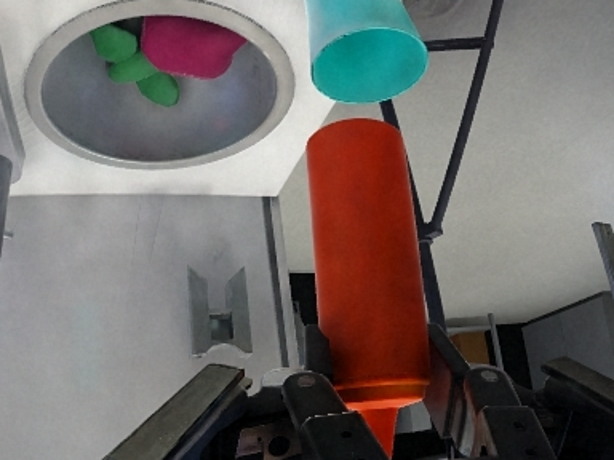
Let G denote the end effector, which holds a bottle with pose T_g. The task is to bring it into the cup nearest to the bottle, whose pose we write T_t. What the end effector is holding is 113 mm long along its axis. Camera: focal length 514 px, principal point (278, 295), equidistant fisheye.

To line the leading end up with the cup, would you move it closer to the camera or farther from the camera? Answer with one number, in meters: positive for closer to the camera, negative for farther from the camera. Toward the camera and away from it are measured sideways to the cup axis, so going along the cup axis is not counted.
-0.0038
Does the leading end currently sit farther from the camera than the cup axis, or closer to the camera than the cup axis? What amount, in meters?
0.0038 m closer
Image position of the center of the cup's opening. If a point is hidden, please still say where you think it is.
(370, 68)
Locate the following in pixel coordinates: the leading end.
(354, 143)
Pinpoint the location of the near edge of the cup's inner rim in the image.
(362, 30)
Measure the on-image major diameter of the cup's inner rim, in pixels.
114
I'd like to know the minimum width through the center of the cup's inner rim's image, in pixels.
71
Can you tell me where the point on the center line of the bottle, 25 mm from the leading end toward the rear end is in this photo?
(361, 205)
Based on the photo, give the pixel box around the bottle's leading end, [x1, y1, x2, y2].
[305, 116, 402, 167]
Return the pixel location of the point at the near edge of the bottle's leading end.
(346, 116)
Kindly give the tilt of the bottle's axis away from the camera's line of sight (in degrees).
58
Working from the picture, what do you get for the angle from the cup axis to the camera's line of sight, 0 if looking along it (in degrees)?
51
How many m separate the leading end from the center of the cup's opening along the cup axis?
0.0359 m
